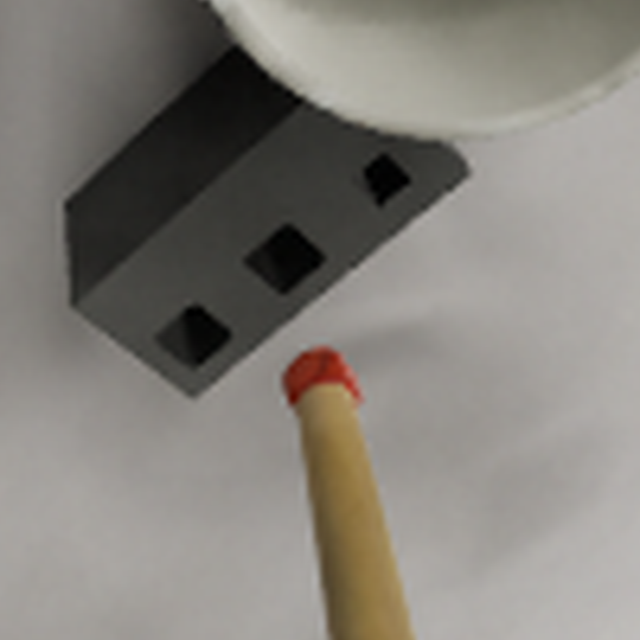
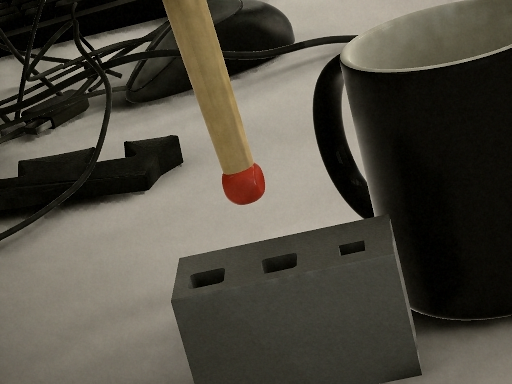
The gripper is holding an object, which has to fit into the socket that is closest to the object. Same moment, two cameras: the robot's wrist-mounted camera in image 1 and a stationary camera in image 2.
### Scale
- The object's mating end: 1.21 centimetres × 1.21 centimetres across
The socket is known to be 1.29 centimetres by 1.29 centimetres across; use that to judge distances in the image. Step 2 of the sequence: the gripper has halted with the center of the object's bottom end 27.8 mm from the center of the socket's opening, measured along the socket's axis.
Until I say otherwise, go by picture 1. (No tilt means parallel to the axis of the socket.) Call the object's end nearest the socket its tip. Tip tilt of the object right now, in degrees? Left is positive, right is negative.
-3°

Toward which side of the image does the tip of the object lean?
Right

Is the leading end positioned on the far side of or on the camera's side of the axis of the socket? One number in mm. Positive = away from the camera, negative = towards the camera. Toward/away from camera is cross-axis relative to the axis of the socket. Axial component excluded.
7.7

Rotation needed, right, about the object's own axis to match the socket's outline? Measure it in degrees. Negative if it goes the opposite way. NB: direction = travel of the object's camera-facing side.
-11

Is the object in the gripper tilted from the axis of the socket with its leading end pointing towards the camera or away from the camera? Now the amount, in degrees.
Towards, 1°

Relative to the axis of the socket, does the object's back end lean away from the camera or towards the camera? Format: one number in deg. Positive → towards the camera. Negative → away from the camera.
-1
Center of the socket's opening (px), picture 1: (285, 260)
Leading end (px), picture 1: (318, 367)
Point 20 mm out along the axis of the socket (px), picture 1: (301, 312)
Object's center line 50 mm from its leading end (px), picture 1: (355, 554)
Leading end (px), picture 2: (249, 200)
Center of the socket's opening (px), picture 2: (278, 263)
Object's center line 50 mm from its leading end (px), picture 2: (204, 62)
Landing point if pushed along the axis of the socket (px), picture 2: (268, 273)
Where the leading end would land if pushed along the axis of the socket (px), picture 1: (294, 290)

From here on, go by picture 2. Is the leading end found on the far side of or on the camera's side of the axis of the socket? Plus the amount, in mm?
Camera's side, 6.4 mm

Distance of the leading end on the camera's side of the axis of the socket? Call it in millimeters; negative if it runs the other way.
6.4
